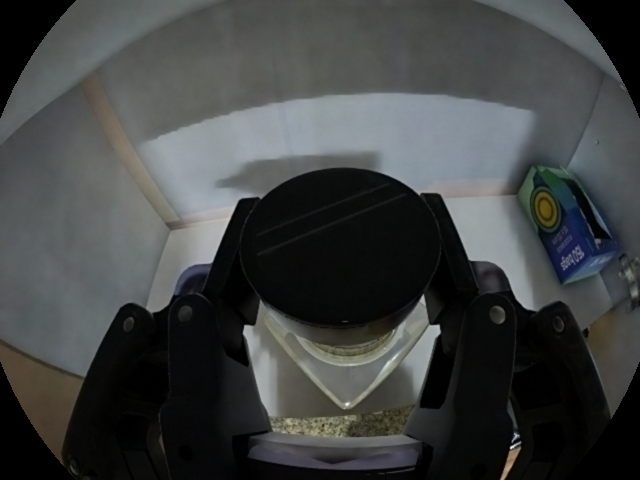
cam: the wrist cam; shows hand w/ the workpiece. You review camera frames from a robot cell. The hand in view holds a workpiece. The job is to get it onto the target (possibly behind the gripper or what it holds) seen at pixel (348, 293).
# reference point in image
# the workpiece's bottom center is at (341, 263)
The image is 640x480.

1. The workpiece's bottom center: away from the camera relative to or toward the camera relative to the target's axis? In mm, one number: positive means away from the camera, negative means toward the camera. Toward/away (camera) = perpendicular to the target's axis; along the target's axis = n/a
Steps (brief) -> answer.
Bottom at (341, 263), target at (348, 293)
Gap along the axis ≈ 23.6 mm
Pushed straight on, it lands at (342, 293)
Its miss has a component of 0.1 px away from the camera
Scale that way ≈ 2.21 px/mm
Offset = 0.1 / 2.21 = 0.0 mm
Answer: 0.0
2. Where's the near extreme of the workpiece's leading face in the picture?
(341, 347)
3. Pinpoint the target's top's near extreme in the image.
(349, 352)
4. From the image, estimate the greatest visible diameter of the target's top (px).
117
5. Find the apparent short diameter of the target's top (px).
107
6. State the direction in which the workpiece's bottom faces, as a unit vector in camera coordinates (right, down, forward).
[0.10, 0.64, 0.76]
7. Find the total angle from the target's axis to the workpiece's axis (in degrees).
3
